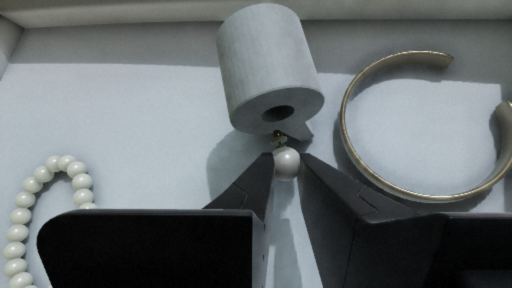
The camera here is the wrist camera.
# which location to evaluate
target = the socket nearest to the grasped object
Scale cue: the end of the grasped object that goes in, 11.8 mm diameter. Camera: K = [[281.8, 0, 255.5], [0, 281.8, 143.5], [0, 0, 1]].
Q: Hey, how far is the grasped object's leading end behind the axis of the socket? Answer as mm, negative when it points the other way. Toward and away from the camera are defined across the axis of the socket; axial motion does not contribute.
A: 9
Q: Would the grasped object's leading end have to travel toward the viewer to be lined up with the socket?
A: yes
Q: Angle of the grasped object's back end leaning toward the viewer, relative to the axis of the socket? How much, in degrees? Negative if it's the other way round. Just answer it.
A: -2.9
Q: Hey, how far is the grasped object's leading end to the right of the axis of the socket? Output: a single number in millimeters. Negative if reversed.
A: -2
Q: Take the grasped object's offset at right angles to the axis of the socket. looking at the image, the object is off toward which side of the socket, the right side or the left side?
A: the left side
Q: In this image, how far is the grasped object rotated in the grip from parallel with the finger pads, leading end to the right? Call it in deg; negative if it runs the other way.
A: -13.7
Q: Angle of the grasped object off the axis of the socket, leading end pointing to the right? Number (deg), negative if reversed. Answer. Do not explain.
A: -1.4
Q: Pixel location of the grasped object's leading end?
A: (276, 130)
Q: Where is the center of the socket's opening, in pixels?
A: (277, 114)
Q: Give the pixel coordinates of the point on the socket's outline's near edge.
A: (275, 106)
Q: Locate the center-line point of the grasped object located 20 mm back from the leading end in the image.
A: (289, 178)
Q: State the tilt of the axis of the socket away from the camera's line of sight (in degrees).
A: 64.9 degrees
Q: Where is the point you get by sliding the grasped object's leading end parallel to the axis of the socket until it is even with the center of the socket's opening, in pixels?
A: (274, 125)
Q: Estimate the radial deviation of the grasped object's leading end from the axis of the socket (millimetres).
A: 10 mm
